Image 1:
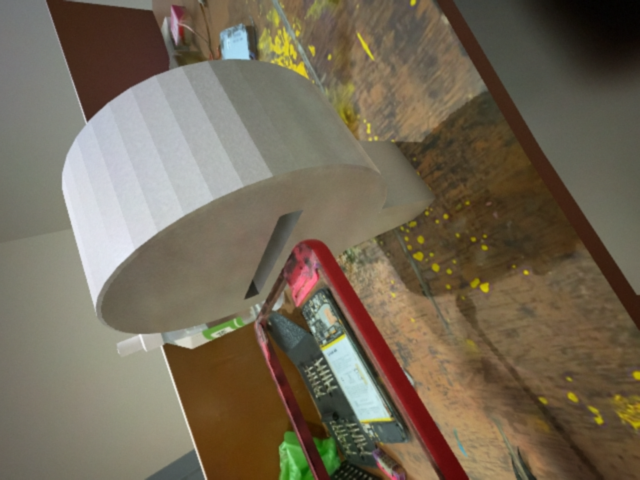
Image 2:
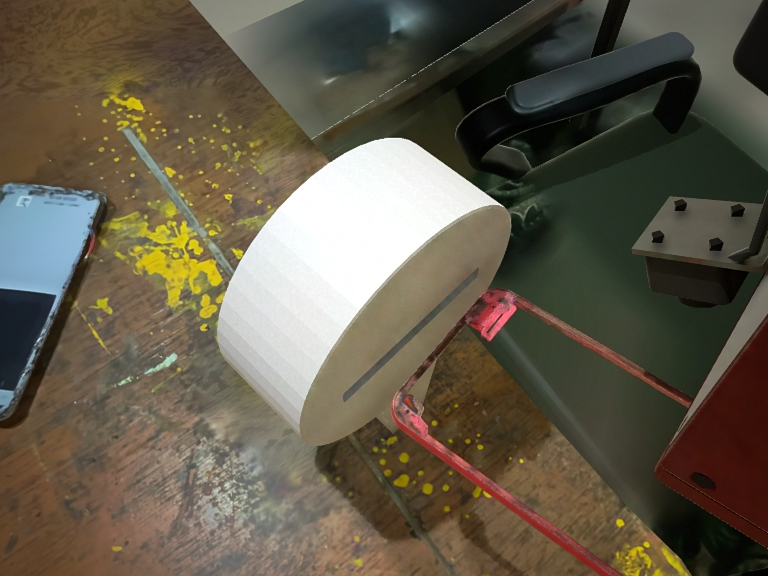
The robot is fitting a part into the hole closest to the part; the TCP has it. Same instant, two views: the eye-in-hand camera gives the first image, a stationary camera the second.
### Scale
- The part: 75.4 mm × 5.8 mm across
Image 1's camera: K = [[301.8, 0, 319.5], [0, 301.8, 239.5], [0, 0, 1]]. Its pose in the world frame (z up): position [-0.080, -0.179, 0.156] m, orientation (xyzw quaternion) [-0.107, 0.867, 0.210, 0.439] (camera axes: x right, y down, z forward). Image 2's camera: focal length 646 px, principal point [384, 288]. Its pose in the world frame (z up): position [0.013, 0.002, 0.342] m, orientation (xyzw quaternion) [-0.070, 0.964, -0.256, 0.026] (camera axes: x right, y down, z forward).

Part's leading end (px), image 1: [276, 286]
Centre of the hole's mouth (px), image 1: [266, 264]
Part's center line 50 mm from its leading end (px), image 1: [337, 411]
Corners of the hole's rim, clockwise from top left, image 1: [280, 215], [303, 209], [259, 294], [243, 300]
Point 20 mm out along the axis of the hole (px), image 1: [287, 306]
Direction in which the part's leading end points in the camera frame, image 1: [-0.47, -0.77, 0.43]
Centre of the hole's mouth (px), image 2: [414, 331]
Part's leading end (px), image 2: [440, 343]
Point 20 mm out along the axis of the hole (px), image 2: [451, 364]
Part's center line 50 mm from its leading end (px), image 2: [552, 416]
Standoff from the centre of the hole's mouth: 11 mm
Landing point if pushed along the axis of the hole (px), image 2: [419, 325]
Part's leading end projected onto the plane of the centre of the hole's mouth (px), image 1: [265, 263]
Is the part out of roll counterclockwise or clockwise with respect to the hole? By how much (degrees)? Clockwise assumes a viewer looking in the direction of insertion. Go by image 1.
Clockwise, 5°
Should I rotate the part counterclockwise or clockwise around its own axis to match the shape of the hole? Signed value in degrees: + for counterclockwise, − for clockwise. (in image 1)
+5
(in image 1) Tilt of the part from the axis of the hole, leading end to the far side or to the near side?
Far side
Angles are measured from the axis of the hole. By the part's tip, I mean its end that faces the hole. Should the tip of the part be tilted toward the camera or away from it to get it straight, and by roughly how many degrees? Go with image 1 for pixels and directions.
Toward the camera, 7°
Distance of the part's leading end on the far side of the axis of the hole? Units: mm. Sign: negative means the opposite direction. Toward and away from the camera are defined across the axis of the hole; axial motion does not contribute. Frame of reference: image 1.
-3
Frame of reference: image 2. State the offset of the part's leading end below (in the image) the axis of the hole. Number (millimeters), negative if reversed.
-3
